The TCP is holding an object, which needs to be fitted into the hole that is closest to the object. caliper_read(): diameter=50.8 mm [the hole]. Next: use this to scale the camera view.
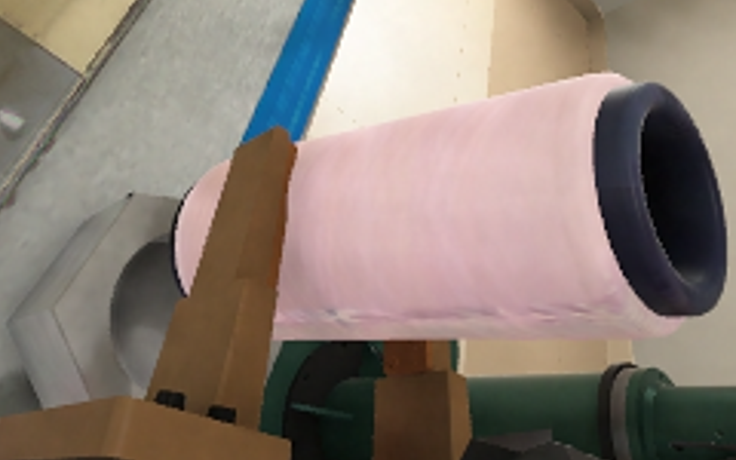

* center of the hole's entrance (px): [190, 311]
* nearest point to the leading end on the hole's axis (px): [243, 301]
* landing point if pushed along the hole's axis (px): [194, 262]
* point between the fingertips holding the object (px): [346, 196]
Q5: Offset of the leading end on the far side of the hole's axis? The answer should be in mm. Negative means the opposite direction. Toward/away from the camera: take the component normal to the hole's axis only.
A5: 4.7
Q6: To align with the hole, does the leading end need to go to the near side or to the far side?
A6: near side
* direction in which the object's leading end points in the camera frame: [-0.63, 0.21, 0.74]
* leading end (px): [245, 245]
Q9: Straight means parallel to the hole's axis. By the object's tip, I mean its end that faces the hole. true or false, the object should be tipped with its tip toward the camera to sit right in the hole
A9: true
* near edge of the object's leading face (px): [168, 262]
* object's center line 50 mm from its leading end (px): [364, 231]
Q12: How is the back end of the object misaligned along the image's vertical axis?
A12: Tilted down
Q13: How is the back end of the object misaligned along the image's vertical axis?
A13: Tilted down
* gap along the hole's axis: 29.4 mm
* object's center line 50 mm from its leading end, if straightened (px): [368, 205]
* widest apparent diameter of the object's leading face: 167 px
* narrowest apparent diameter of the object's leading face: 142 px
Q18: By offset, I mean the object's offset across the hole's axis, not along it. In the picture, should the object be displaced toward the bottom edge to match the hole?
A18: Yes
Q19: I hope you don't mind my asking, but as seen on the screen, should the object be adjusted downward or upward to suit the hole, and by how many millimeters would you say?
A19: Downward, 14.7 mm
